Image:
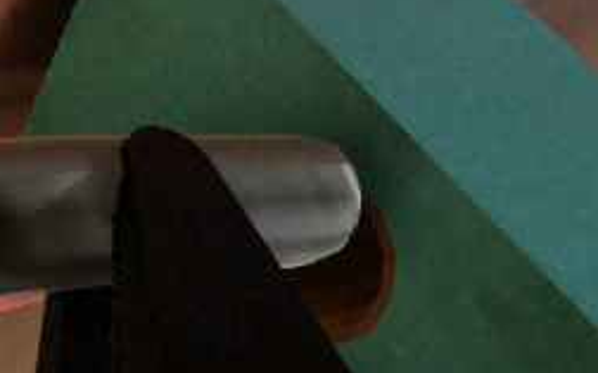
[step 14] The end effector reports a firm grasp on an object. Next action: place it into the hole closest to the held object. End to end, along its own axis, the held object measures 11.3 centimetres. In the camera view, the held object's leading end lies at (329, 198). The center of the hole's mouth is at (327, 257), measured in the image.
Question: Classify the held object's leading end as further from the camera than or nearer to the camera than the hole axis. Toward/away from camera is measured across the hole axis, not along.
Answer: Nearer
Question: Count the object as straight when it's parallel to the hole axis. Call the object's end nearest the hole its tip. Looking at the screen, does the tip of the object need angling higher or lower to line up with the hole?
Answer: Higher
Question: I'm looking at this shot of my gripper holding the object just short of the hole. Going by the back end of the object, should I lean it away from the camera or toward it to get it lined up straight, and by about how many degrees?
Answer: Toward the camera, 3°
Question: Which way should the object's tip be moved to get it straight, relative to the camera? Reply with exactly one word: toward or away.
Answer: away
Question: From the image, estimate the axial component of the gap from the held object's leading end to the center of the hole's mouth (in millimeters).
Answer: 5.0 mm
